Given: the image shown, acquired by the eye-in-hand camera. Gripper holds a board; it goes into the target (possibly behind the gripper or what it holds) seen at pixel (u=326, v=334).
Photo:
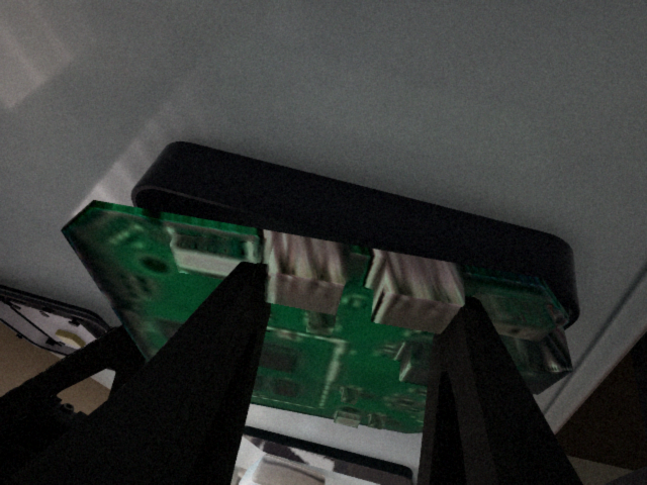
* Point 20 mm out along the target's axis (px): (308, 394)
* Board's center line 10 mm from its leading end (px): (295, 388)
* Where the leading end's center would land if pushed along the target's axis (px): (316, 310)
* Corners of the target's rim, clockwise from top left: (125, 180), (591, 305), (438, 421), (202, 348)

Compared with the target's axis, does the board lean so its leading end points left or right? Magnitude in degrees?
Left, 6 degrees

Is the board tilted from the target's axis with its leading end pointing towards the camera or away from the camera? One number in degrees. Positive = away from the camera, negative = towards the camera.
3

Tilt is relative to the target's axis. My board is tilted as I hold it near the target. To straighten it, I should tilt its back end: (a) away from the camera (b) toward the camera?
a

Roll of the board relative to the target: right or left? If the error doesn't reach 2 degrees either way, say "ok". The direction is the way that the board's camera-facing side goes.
ok

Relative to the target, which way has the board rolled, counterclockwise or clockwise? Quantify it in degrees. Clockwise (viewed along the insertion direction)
0 degrees
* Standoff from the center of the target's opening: 14.0 mm

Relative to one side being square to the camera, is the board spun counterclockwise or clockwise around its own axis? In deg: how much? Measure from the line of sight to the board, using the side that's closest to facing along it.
Counterclockwise, 3 degrees

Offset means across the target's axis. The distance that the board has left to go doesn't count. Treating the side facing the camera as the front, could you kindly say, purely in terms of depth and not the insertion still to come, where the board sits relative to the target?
In front of it
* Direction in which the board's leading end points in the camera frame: [0.16, -0.77, 0.62]
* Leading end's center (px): (302, 353)
